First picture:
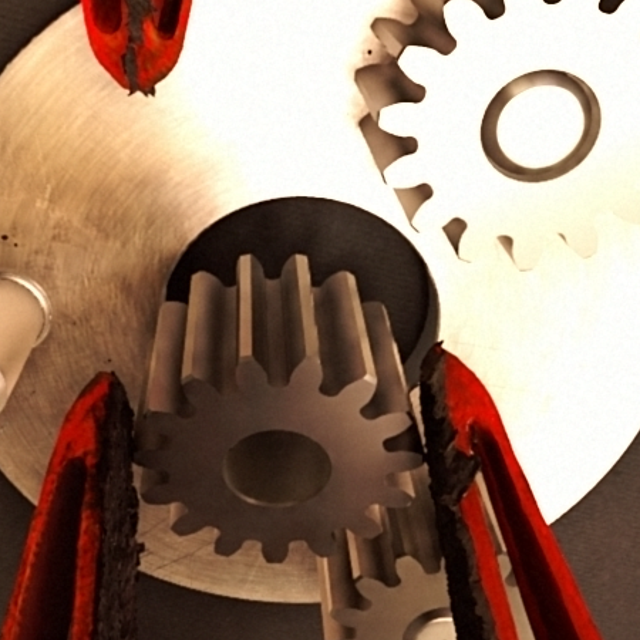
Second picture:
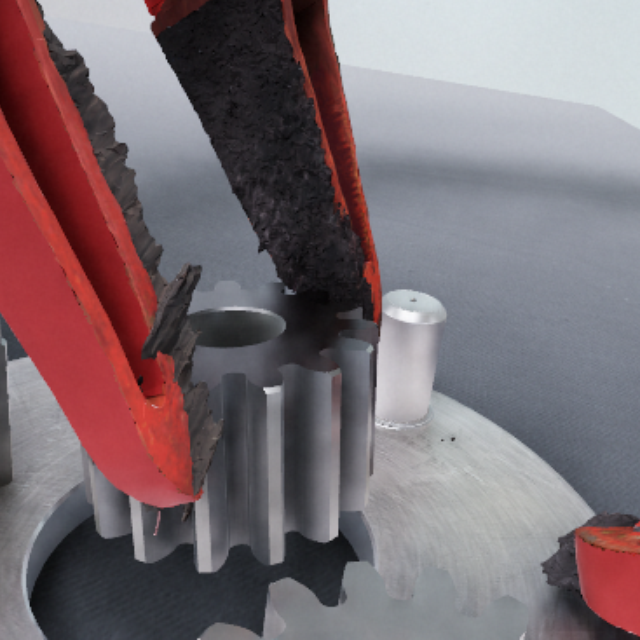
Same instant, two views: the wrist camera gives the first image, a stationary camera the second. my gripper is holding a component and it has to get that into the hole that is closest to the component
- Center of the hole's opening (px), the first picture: (298, 325)
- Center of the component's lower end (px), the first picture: (271, 354)
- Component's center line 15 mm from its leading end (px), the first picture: (274, 417)
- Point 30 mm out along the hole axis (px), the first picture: (310, 432)
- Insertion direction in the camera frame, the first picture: [0.04, -0.36, 0.93]
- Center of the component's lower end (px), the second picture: (235, 478)
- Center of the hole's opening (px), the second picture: (211, 543)
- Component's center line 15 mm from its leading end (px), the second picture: (232, 390)
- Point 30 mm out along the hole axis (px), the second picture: (224, 371)
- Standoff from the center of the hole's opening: 9 mm
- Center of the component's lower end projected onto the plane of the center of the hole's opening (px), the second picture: (231, 523)
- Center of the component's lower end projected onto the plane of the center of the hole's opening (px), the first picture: (270, 327)

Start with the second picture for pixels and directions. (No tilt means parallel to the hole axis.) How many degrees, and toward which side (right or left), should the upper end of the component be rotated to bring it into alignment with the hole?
6° to the right

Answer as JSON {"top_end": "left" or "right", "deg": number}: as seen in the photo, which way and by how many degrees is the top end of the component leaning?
{"top_end": "left", "deg": 6}

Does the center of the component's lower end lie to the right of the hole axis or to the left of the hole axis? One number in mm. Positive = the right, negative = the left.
3

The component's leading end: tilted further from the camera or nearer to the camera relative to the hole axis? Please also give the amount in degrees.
4 degrees nearer

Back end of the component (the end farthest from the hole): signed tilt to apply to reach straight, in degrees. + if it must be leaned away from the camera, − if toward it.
-4°

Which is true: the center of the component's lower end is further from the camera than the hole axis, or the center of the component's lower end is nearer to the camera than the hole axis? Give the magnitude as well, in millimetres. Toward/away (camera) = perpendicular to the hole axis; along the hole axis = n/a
4 mm further

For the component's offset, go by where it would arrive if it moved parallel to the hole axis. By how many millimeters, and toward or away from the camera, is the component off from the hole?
4 mm away from the camera.
